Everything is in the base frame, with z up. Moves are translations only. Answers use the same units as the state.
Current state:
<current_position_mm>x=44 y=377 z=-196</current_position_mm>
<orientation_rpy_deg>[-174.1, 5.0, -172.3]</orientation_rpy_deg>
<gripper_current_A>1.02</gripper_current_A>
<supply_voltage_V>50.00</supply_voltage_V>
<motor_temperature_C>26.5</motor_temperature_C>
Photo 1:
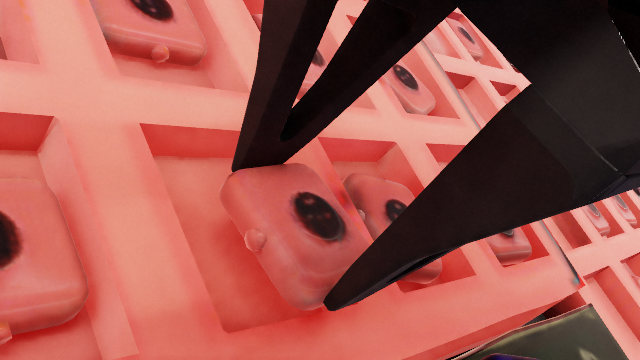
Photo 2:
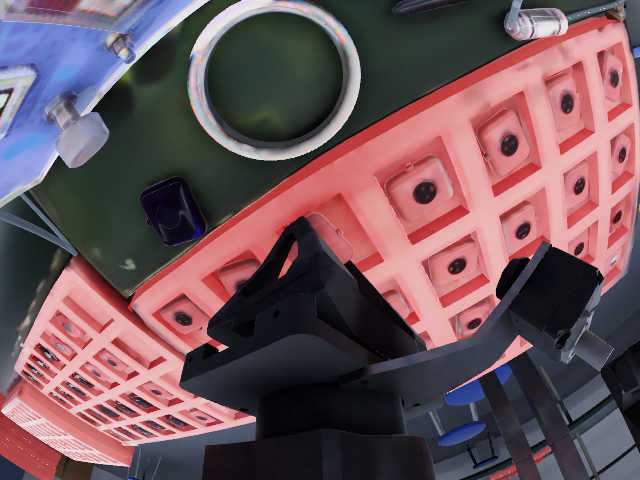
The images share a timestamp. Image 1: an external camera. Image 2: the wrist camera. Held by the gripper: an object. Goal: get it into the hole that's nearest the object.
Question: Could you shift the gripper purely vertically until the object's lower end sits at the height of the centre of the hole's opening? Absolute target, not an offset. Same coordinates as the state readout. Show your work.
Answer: Now at x=44 y=377 z=-196
Move by x=0 y=0 z=-4
x: 44 + 0 = 44
y: 377 + 0 = 377
z: -196 - 4 = -200
So: x=44 y=377 z=-200

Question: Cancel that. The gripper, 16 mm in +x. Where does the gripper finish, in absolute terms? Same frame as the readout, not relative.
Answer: x=60 y=377 z=-196
